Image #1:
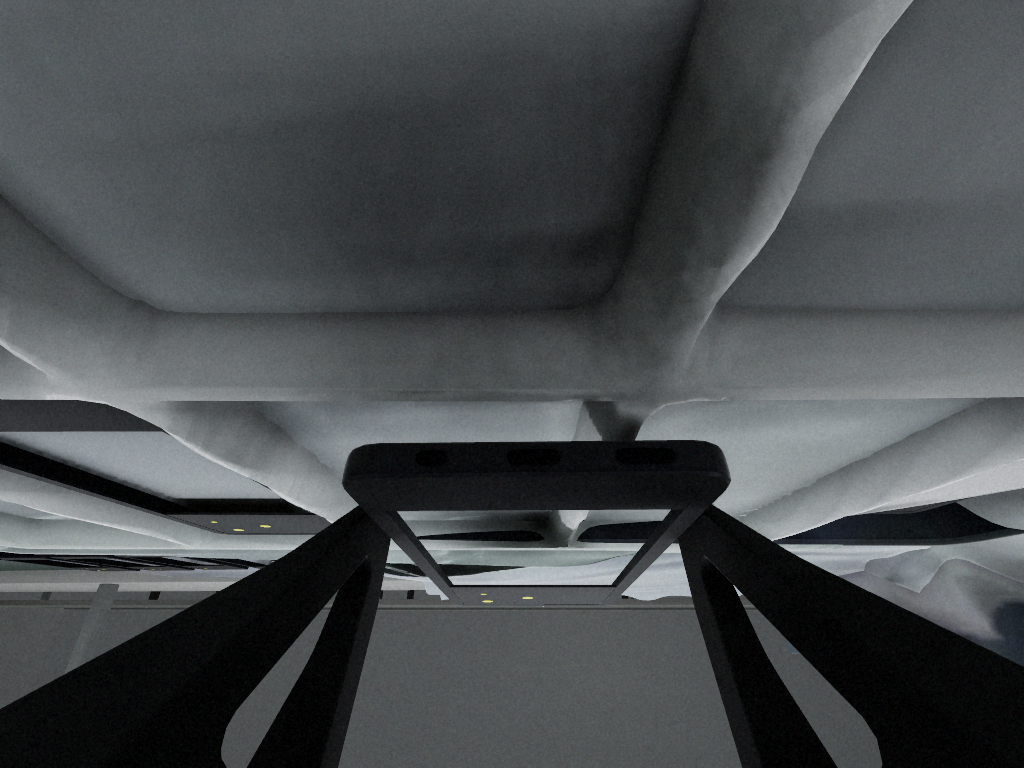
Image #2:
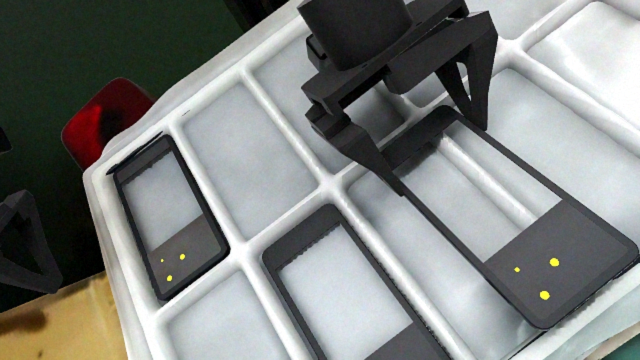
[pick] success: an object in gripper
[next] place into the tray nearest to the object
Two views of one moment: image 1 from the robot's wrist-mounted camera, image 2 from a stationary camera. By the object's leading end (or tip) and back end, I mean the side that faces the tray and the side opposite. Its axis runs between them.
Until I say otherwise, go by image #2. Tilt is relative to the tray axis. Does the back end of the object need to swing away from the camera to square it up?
No

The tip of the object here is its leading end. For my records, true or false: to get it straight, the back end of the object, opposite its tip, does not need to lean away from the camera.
True

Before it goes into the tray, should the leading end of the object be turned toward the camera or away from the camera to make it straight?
away

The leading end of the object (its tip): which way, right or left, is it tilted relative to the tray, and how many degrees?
Right, 4°

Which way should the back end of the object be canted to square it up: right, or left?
It should be canted right.

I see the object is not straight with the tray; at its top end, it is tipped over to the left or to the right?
It is tipped to the left.

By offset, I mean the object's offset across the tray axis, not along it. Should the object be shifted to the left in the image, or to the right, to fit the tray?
It should be shifted to the left.

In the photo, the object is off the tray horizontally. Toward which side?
The right side

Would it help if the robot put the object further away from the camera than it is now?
No
